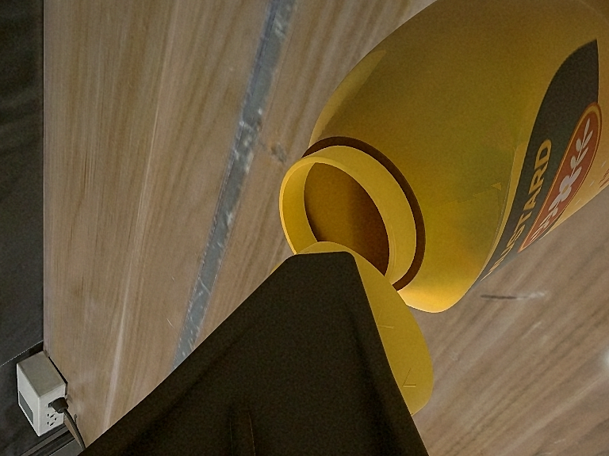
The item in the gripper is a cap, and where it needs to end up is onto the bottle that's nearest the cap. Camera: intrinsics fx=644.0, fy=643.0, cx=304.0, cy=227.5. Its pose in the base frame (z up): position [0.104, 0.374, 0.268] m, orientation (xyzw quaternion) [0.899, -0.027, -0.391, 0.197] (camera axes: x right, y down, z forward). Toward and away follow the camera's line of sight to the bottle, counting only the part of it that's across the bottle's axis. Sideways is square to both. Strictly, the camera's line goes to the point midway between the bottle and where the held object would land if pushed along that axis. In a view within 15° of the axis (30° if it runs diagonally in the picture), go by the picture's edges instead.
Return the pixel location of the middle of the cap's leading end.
(361, 327)

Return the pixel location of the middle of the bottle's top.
(332, 230)

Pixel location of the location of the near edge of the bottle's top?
(377, 195)

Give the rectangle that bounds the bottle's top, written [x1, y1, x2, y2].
[277, 155, 395, 301]

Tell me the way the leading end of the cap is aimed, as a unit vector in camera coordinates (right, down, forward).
[0.77, -0.43, 0.46]

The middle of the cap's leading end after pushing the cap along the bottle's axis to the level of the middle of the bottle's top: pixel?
(395, 302)

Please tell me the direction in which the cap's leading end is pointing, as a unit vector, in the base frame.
[0.16, 0.08, -0.98]

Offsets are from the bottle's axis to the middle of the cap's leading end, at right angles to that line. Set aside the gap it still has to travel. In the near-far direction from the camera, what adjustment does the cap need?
Move it farther from the camera.

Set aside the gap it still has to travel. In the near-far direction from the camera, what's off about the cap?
It's too near the camera.

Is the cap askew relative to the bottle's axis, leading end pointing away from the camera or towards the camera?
Towards

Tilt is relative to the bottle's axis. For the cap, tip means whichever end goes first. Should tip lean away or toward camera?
away

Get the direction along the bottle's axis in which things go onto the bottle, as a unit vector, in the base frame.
[0.00, 0.00, -1.00]

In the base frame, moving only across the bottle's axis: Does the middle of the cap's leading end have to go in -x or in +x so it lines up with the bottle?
-x

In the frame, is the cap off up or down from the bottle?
down

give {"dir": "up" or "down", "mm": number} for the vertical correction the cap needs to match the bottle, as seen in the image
{"dir": "up", "mm": 21}

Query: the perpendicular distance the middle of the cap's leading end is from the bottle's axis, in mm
22 mm
